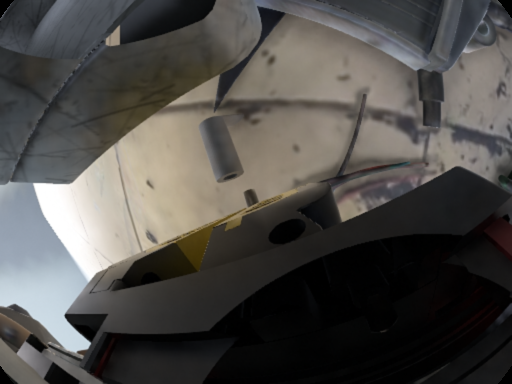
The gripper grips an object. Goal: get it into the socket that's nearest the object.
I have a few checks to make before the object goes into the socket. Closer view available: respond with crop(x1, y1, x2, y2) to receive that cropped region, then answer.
crop(180, 140, 280, 240)
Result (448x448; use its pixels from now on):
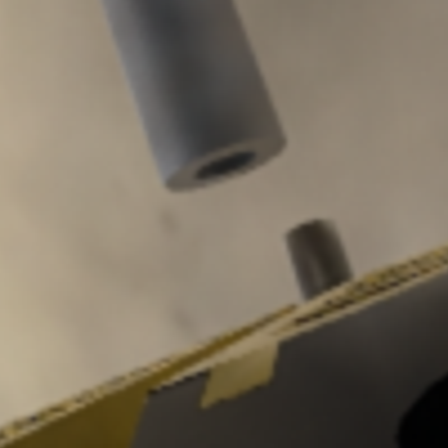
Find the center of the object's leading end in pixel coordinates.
(309, 230)
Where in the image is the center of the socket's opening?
(225, 165)
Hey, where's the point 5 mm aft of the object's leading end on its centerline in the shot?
(322, 270)
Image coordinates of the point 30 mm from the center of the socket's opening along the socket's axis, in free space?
(315, 405)
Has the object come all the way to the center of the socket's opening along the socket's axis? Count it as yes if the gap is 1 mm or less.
no
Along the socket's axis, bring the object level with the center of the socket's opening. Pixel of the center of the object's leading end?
(277, 146)
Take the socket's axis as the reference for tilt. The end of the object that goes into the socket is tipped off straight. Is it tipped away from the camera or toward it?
away
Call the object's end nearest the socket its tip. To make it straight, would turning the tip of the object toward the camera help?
Yes
